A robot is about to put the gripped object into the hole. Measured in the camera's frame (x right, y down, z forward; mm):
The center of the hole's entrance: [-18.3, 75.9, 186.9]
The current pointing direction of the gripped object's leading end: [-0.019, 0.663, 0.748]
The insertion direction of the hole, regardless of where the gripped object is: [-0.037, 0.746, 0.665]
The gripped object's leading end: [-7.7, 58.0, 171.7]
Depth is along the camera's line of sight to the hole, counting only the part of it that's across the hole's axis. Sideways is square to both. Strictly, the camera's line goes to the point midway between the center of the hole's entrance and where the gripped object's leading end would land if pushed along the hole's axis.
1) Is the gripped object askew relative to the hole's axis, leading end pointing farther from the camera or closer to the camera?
farther
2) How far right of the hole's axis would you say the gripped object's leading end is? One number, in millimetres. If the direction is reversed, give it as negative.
9.7
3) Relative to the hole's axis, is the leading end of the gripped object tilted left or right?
right
